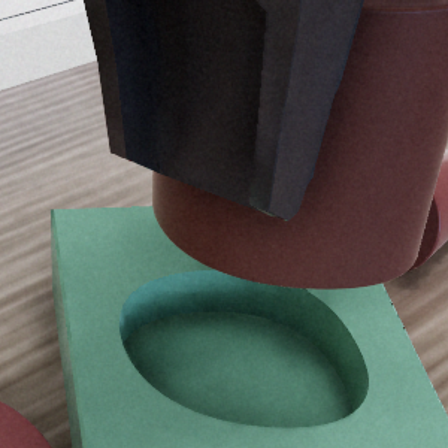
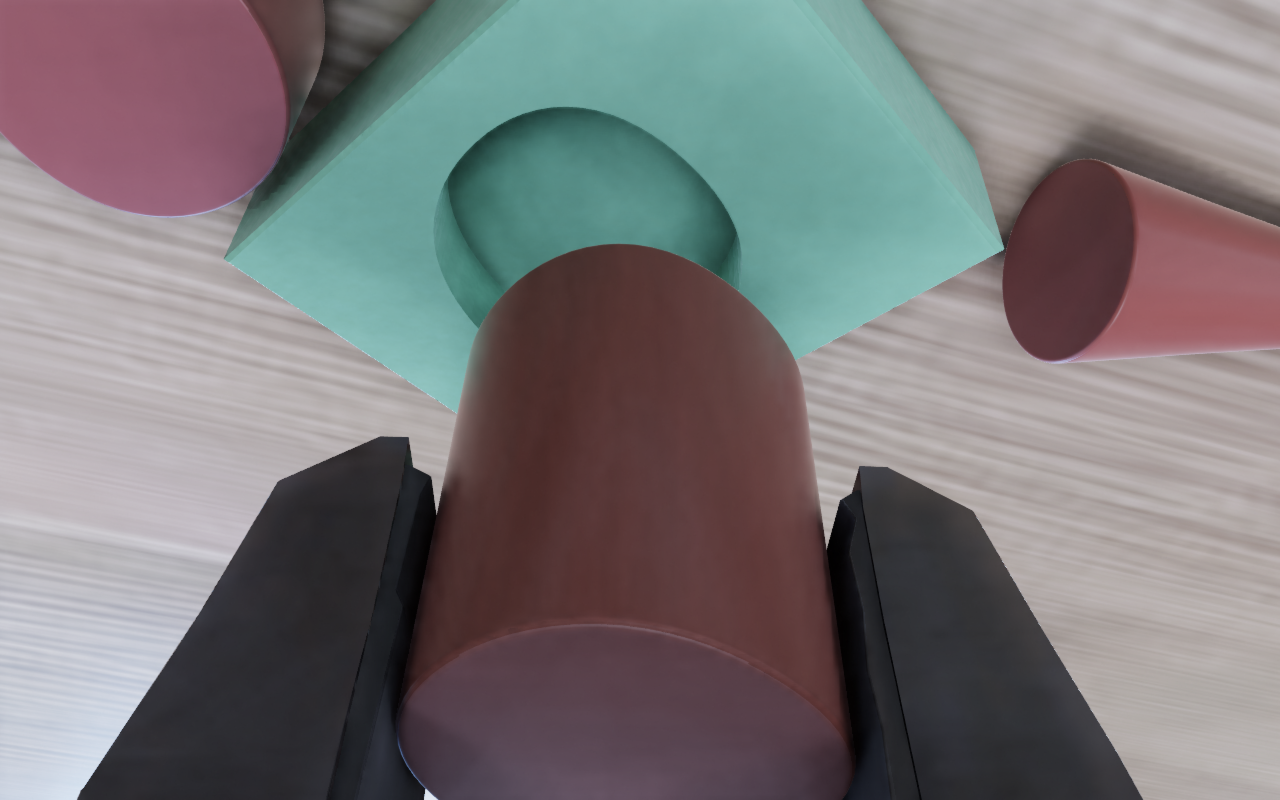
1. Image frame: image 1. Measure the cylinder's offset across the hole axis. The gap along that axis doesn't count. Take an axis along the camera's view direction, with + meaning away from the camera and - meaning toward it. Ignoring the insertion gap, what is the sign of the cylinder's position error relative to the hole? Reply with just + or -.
+
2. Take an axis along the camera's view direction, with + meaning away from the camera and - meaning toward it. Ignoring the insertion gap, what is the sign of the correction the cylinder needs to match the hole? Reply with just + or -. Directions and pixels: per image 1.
-
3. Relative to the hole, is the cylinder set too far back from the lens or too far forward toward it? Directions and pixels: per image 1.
Too far back from the lens, 6.0 mm.
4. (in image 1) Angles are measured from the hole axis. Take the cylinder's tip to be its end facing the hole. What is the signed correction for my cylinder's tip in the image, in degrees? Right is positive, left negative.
-3°
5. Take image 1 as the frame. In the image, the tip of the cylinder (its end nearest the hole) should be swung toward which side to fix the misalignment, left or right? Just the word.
left
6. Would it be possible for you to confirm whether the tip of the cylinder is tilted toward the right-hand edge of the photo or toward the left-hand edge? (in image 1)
It is tilted toward the right-hand edge.
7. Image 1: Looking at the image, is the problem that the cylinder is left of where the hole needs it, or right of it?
It's right of it.
